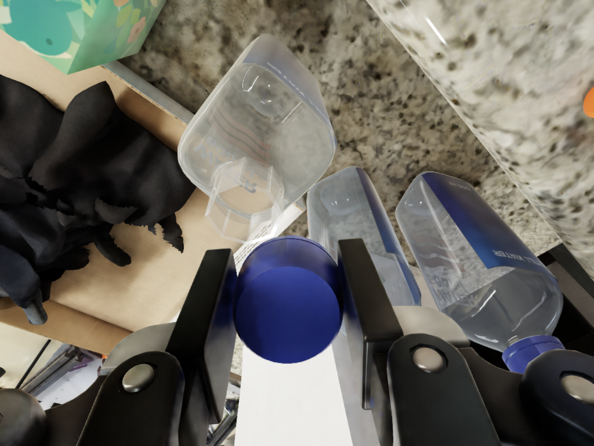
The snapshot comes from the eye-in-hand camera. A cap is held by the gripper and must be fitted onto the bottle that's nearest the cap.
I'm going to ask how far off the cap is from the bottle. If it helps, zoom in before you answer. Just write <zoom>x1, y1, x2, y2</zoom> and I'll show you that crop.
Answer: <zoom>120, 120, 420, 420</zoom>
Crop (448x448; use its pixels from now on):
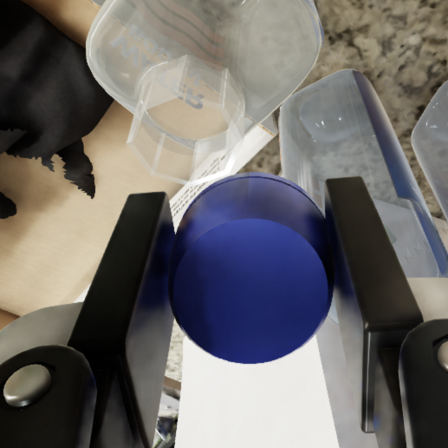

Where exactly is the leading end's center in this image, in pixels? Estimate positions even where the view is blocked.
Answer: (253, 245)

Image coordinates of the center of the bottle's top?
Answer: (185, 142)

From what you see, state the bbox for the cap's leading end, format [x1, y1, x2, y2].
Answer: [176, 171, 329, 316]

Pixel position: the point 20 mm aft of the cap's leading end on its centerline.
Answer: (250, 289)

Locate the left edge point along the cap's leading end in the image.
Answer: (176, 238)

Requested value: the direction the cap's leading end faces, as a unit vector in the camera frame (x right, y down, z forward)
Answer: [0.00, -0.16, 0.99]

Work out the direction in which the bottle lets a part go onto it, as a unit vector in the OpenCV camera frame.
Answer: [-0.02, -0.60, 0.80]

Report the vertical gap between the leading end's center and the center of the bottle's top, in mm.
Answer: 19 mm

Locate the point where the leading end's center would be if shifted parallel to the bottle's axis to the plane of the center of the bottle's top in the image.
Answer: (253, 184)

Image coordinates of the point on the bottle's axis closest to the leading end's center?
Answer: (173, 201)

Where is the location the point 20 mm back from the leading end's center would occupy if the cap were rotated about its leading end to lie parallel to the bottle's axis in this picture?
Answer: (253, 334)

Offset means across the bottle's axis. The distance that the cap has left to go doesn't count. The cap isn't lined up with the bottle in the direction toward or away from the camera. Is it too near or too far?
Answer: Too far

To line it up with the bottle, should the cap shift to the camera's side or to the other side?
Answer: the camera's side

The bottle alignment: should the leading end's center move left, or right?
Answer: Left

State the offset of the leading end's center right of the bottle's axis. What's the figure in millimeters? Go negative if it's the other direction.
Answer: +16

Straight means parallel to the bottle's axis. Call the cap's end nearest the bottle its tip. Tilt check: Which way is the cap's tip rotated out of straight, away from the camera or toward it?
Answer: The tip is rotated 27.4° away from the camera.

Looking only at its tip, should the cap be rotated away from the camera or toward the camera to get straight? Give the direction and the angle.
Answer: Toward the camera, 27.4°

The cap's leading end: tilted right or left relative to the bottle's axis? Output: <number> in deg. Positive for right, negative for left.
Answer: +4.3
